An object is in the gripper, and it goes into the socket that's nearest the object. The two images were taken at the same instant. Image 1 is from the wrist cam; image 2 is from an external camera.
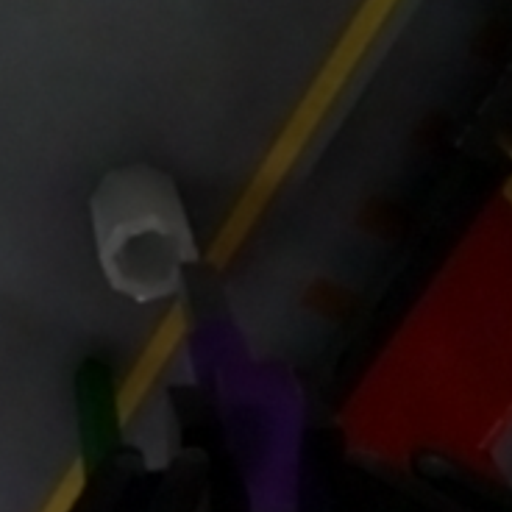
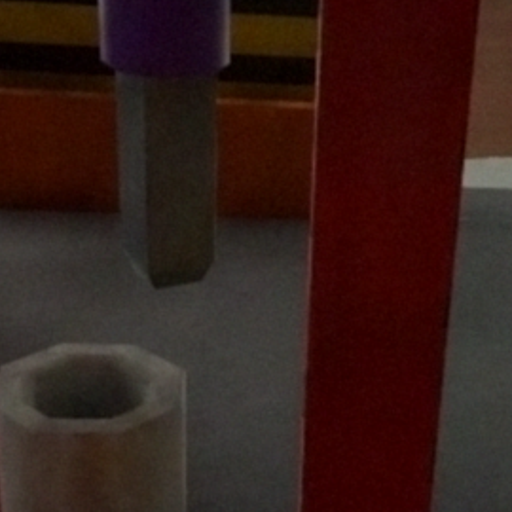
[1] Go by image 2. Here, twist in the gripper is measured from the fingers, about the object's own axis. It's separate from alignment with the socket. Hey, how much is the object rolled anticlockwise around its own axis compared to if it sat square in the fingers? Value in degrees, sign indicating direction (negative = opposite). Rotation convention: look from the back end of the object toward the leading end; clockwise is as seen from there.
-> 1
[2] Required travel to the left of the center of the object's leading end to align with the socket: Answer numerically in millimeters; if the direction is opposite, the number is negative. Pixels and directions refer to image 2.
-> 9
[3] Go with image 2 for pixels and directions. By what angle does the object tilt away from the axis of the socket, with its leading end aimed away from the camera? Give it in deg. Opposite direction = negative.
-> 0
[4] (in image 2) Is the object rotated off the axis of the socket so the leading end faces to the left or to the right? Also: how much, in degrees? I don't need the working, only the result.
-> 0 degrees
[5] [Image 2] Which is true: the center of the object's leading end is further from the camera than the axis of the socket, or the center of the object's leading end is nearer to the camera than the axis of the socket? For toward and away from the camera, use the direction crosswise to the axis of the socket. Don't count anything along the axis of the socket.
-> Nearer
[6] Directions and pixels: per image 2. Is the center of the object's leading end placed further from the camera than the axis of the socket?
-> No
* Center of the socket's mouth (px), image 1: (149, 258)
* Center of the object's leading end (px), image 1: (193, 271)
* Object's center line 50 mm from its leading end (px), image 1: (248, 447)
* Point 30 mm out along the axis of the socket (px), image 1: (171, 343)
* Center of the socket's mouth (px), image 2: (88, 385)
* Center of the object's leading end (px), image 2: (168, 277)
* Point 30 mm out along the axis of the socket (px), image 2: (77, 140)
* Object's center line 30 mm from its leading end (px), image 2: (165, 5)
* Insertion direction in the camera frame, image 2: [-0.08, 0.89, 0.46]
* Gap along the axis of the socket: 16 mm
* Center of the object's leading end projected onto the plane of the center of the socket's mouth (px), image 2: (170, 399)
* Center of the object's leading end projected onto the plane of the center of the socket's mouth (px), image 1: (180, 231)
